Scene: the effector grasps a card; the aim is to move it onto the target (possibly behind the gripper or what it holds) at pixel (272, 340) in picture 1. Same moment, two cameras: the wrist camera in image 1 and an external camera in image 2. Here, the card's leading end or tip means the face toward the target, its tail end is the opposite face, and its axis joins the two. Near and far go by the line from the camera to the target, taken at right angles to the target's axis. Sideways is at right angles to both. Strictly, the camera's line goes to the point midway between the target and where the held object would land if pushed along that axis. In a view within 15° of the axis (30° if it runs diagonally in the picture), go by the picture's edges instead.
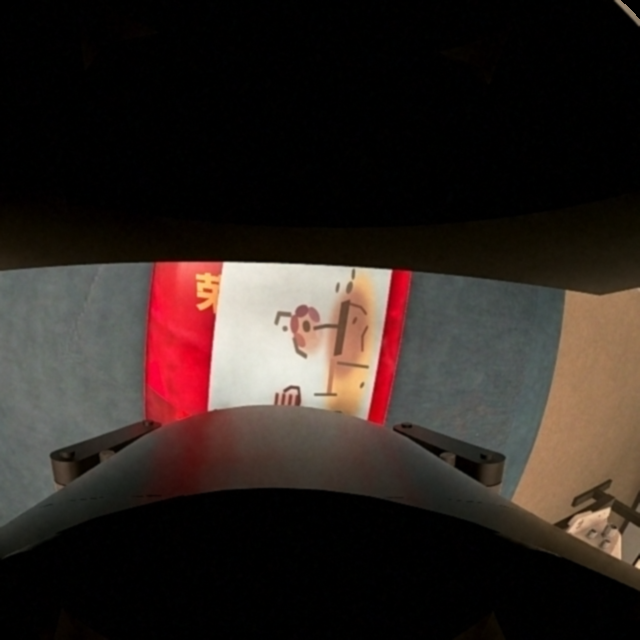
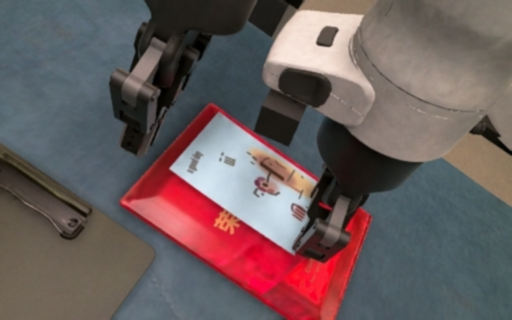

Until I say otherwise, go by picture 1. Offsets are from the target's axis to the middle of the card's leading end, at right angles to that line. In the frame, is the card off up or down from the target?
up
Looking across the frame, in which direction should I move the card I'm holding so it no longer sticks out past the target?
To the left.
